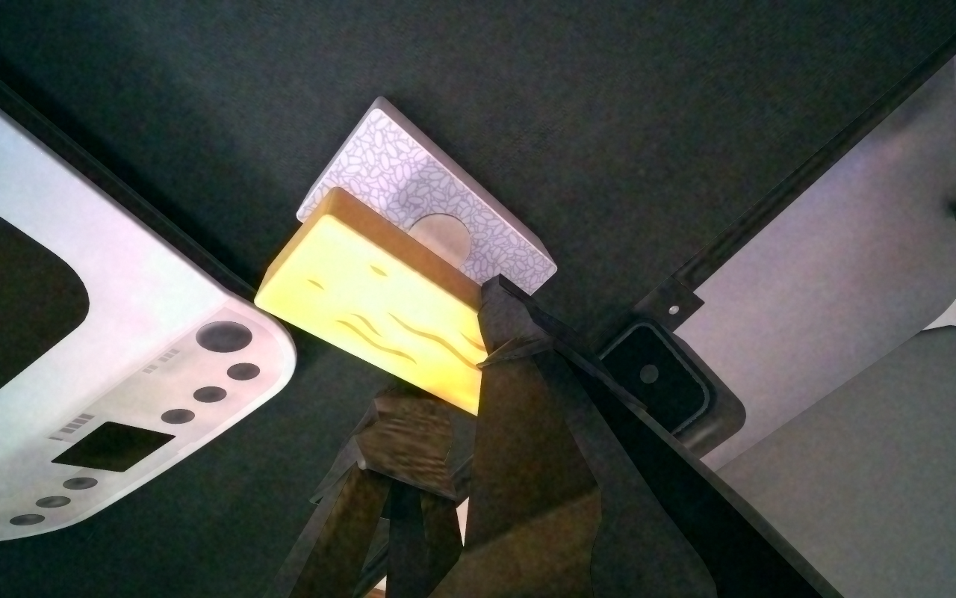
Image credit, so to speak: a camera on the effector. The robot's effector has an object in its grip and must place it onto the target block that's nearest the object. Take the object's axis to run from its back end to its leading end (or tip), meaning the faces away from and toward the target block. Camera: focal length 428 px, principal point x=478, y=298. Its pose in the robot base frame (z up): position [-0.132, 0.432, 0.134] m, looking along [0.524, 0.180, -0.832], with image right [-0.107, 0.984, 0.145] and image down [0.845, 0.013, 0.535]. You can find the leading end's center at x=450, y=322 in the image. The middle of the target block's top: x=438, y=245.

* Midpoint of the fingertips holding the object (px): x=464, y=332
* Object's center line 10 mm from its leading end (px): x=451, y=355
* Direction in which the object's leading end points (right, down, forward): [-0.07, -0.66, 0.75]
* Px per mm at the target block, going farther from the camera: 3.2
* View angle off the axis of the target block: 26°
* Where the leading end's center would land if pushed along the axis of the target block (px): x=440, y=258
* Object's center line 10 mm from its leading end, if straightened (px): x=455, y=349
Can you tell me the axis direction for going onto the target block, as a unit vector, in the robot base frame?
[0.00, 0.00, -1.00]
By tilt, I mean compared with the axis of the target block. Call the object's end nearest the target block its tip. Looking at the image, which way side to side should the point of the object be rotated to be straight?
Left
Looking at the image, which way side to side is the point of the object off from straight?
Right
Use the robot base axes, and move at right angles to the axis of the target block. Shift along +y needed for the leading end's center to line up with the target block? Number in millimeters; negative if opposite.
-1
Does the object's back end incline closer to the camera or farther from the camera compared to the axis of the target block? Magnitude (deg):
Farther, 8°
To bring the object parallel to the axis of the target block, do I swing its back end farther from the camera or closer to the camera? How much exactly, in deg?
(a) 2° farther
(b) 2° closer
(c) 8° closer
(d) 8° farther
c
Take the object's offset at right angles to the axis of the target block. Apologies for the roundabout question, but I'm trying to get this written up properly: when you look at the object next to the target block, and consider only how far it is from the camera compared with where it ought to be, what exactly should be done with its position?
Move it closer to the camera
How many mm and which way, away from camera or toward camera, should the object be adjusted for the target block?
4 mm toward the camera.
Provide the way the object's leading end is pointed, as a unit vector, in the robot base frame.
[-0.16, 0.06, -0.99]
